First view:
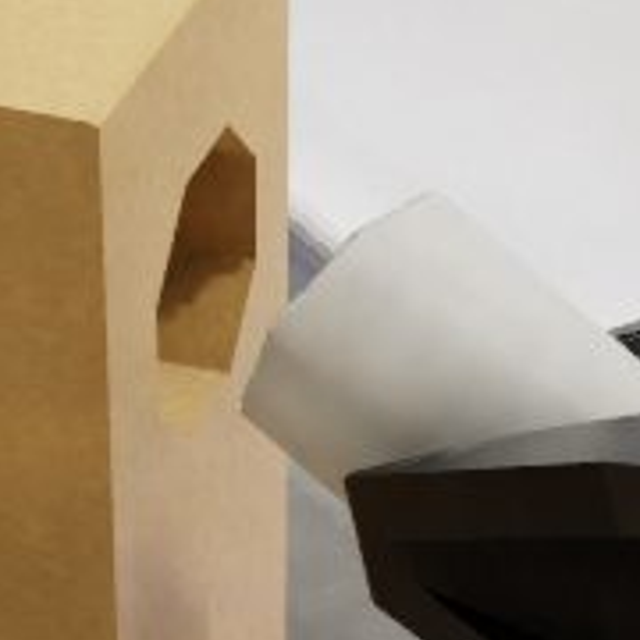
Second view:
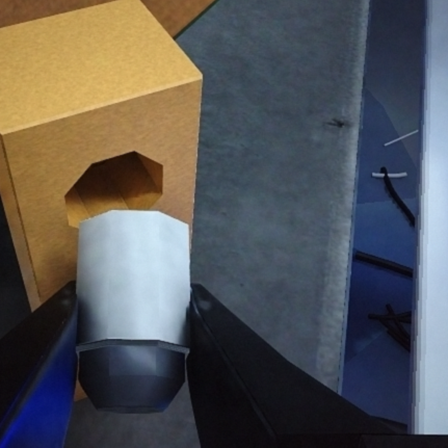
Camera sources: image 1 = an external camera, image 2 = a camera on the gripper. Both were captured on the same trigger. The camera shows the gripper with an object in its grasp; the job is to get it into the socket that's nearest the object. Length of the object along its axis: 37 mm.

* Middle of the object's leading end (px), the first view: (349, 310)
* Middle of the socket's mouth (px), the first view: (208, 283)
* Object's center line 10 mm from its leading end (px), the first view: (444, 392)
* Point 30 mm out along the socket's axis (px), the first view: (590, 354)
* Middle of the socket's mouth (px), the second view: (115, 195)
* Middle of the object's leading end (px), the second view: (133, 229)
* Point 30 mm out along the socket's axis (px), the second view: (172, 297)
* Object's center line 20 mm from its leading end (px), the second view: (132, 322)
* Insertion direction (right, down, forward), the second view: [-0.39, -0.69, 0.61]
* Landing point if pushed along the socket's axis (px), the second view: (114, 195)
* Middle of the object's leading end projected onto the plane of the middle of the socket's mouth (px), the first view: (207, 283)
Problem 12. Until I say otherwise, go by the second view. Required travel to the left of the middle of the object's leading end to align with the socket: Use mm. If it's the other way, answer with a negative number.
0
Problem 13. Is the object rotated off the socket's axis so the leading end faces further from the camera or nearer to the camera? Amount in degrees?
12 degrees nearer
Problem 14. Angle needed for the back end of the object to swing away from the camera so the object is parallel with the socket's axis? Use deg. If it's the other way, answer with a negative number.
-12
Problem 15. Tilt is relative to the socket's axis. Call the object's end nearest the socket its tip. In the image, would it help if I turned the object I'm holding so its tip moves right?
No
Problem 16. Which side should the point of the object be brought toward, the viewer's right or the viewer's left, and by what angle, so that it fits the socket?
The viewer's left, 28°
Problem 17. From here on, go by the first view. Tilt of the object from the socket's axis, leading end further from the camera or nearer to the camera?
Further
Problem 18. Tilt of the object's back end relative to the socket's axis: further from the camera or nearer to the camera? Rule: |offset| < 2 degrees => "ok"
Nearer
